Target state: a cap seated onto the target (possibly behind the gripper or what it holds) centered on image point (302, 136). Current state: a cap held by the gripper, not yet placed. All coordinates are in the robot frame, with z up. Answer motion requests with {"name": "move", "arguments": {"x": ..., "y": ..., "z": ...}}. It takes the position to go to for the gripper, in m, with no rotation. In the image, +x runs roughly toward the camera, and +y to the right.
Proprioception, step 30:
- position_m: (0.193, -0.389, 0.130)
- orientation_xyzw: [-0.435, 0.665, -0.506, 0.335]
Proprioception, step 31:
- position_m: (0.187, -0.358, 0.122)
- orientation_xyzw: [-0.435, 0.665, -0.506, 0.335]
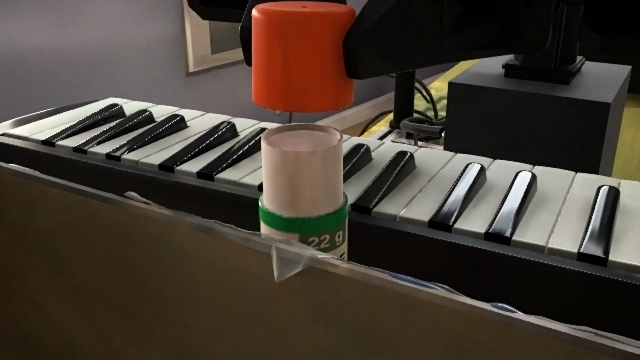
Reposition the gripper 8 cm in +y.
{"name": "move", "arguments": {"x": 0.187, "y": -0.278, "z": 0.122}}
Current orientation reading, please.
[-0.435, 0.665, -0.506, 0.335]
